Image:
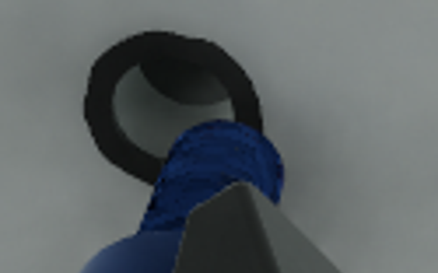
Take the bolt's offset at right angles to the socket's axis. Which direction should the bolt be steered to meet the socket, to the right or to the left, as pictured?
It should be steered to the left.
